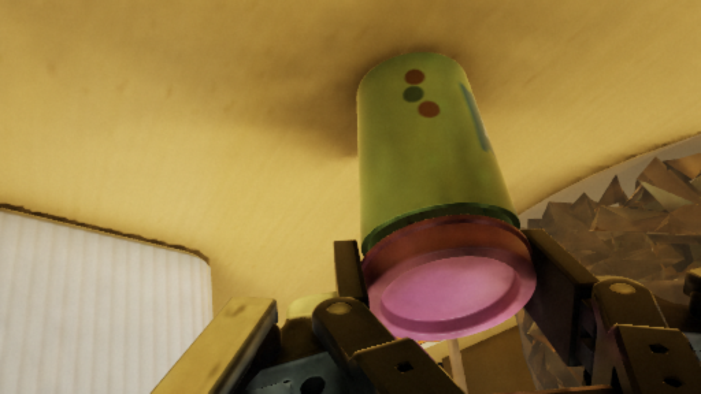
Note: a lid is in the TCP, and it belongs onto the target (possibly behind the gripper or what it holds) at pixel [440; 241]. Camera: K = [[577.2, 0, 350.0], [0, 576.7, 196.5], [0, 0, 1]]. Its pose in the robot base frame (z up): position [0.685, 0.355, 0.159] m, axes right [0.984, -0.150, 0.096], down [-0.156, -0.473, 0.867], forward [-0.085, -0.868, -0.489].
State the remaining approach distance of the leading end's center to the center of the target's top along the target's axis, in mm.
7 mm
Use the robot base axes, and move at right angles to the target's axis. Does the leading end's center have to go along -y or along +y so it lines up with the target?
+y
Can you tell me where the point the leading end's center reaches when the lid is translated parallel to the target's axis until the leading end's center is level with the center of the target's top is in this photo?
(438, 246)
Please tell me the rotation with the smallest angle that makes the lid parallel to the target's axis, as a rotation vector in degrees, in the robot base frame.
[12, -2, 0]
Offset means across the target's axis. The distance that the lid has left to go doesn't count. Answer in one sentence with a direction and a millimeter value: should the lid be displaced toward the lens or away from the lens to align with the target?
It should be displaced 3 mm toward the lens.
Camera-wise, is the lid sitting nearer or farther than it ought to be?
farther
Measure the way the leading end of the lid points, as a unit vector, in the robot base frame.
[-0.03, -0.22, -0.98]
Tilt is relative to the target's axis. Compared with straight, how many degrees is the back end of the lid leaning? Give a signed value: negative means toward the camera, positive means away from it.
-12°
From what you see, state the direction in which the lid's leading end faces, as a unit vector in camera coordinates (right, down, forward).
[-0.09, -0.74, 0.67]
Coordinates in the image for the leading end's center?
(443, 270)
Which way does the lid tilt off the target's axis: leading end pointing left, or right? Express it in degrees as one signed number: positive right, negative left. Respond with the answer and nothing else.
-2
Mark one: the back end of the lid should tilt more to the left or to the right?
left
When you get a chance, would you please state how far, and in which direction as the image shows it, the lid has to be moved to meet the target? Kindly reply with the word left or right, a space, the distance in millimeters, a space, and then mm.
right 1 mm
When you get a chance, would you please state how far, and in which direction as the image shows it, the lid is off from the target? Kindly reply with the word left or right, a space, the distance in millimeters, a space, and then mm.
left 1 mm
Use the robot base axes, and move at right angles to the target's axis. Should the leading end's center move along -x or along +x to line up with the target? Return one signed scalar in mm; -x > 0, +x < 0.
0
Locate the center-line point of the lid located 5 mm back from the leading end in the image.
(446, 285)
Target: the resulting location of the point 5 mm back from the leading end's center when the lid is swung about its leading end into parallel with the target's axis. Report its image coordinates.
(446, 287)
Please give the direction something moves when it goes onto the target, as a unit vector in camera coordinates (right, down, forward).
[-0.10, -0.87, 0.49]
